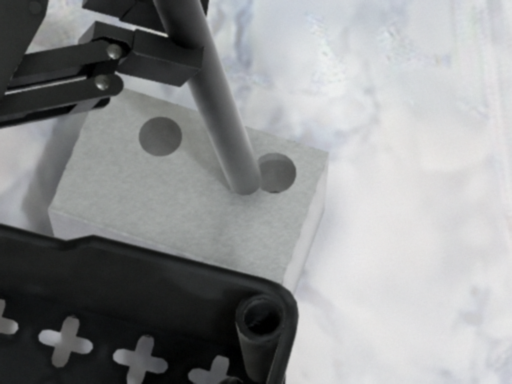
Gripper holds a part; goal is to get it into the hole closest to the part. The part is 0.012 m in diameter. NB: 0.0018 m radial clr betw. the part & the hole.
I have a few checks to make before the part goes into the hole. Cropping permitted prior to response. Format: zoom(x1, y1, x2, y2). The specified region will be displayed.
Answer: zoom(120, 90, 310, 280)
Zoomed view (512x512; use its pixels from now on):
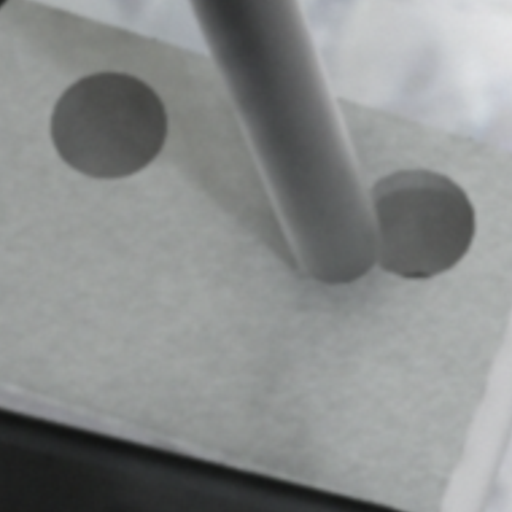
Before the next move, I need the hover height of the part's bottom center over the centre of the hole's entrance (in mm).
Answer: 4
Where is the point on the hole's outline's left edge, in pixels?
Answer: (355, 222)
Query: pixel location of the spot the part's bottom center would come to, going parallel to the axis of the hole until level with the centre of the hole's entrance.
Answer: (338, 255)
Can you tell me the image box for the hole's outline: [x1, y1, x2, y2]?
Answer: [356, 168, 474, 277]
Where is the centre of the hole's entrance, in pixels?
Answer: (415, 223)
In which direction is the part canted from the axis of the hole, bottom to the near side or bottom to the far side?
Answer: far side
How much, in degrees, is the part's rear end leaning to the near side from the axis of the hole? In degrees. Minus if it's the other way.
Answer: 3
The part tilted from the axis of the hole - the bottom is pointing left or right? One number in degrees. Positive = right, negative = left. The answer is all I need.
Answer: 7
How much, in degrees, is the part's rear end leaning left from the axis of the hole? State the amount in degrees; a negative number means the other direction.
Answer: 7
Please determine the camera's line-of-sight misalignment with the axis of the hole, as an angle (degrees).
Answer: 23
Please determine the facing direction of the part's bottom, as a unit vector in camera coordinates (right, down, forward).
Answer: [0.12, 0.33, 0.94]
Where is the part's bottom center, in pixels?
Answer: (337, 242)
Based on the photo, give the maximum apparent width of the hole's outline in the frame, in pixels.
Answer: 120
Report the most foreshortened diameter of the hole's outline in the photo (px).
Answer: 108
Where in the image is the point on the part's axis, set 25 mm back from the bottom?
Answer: (312, 176)
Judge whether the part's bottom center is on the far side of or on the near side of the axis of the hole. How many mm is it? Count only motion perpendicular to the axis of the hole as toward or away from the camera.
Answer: 5 mm to the near side
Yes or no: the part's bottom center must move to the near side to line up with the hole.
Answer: no
